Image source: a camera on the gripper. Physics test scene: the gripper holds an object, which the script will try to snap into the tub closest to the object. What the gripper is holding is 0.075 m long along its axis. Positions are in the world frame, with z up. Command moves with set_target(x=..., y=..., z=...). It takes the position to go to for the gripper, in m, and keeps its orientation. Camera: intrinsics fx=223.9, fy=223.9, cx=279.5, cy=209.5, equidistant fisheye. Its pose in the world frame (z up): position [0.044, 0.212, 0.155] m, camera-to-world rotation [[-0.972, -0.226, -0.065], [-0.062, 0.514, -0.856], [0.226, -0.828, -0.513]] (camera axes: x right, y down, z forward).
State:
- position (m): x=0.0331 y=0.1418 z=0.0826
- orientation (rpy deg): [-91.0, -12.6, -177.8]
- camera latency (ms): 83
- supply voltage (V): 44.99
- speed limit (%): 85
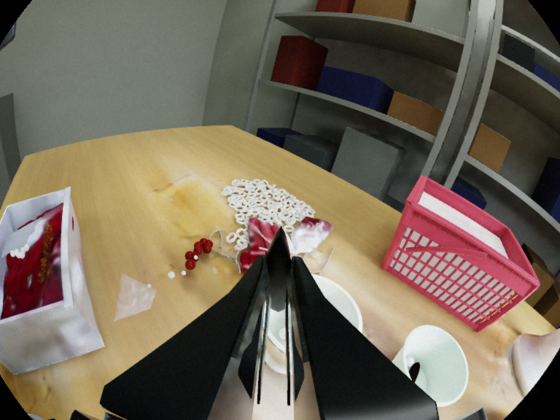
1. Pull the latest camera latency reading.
83 ms
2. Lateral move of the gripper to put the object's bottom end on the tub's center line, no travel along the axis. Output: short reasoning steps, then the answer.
Now at x=0.0331 y=0.1418 z=0.0826
Move by x=-0.0252 y=-0.0024 z=0.0000
x: 0.0331 - 0.0252 = 0.0079
y: 0.1418 - 0.0024 = 0.1394
z: 0.0826 + 0.0000 = 0.0826
Answer: set_target(x=0.0079, y=0.1394, z=0.0826)
